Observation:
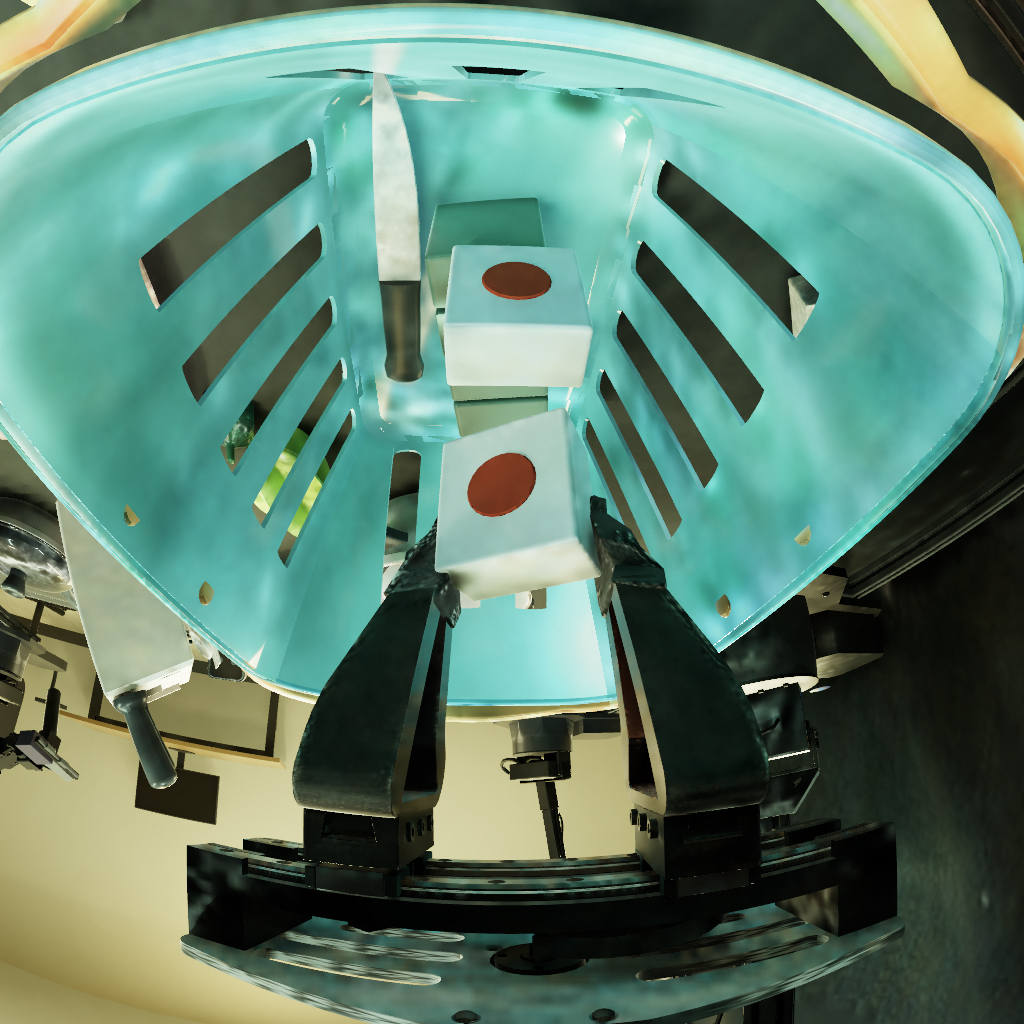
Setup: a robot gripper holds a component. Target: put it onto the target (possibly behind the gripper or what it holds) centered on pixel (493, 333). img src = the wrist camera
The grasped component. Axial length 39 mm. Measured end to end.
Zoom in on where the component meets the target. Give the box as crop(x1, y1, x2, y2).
crop(340, 200, 770, 630)
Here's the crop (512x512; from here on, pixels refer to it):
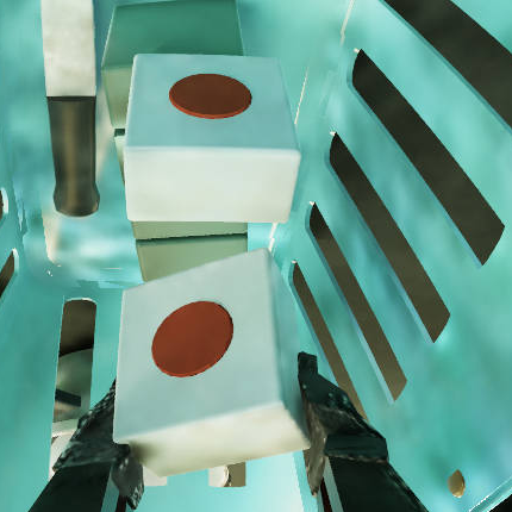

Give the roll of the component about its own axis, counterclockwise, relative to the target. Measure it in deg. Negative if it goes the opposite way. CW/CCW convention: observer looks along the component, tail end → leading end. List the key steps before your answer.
Across its leading end, its midline runs from [141, 312] to [282, 272]
Matched to the target, that would run from [133, 297] to [285, 289]
So it's rolled about 20° counterclockwise
Answer: 20

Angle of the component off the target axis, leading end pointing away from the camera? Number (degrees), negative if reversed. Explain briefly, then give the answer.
If it were straight, the component would be seen about 51° from end-on
It's seen about 50° from end-on
Its tail end leans 51 - 50 = 1° closer to the camera, so its leading end points farther from the camera
Answer: 1

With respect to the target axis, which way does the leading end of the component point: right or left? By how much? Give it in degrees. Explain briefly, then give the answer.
Leading end at [209, 292]
30 mm back along its center line: [212, 406]
If it were straight, that would be at [213, 407]
The difference has a component of 0.9 px left
At about 4.92 px/mm, that's 0.9 / 4.92 = 0.2 mm
Its tail end leans asin(0.2 / 30) = 0° that way
Answer: 0°

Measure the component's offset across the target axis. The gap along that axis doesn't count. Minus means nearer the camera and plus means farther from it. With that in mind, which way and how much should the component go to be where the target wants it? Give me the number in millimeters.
-3.4 mm

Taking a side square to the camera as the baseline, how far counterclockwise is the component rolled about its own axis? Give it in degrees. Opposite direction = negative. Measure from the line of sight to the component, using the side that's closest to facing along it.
22

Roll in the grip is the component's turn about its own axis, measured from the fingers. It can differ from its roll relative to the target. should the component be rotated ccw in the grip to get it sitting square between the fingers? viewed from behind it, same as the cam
no

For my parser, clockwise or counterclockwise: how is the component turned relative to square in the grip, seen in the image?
counterclockwise
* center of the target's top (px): [182, 159]
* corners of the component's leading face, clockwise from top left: [121, 287], [267, 243], [295, 298], [160, 335]
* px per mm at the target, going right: 3.7
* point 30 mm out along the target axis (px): [182, 236]
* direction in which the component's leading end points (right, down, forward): [-0.02, -0.84, 0.54]
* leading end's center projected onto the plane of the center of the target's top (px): [204, 168]
